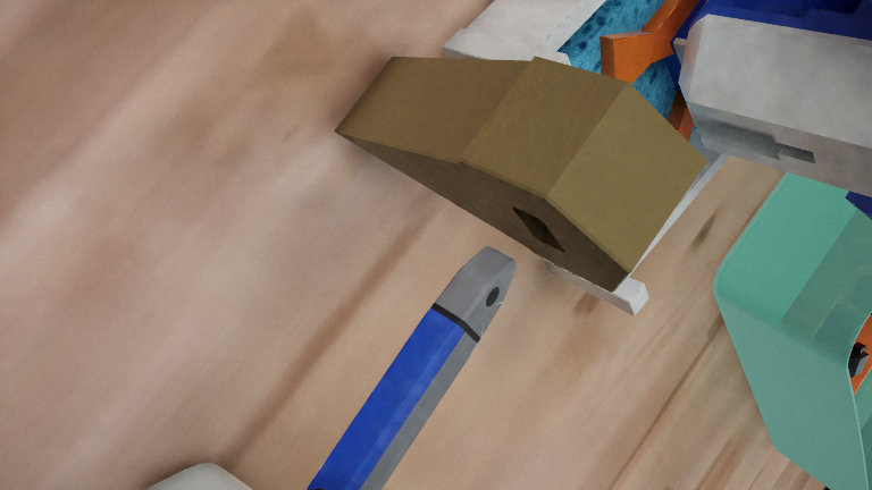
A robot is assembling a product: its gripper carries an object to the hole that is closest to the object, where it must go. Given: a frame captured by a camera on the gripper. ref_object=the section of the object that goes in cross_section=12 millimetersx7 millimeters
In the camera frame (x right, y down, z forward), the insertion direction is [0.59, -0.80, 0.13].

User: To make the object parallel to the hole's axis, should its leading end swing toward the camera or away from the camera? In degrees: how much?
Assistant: Toward, 1 degree
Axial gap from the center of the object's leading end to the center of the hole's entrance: 7 mm
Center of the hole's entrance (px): (538, 229)
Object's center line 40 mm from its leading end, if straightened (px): (372, 434)
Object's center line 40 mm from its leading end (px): (378, 439)
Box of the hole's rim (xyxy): [509, 204, 567, 254]
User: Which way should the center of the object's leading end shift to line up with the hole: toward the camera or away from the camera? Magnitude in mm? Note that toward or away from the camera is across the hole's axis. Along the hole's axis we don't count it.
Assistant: Toward, 2 mm
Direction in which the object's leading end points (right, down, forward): [0.56, -0.81, 0.16]
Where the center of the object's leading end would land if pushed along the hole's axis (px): (524, 223)
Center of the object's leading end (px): (502, 254)
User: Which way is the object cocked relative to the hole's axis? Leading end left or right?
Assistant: Left
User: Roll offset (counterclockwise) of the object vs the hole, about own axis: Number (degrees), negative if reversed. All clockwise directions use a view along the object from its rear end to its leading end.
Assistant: -12
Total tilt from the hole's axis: 2 degrees
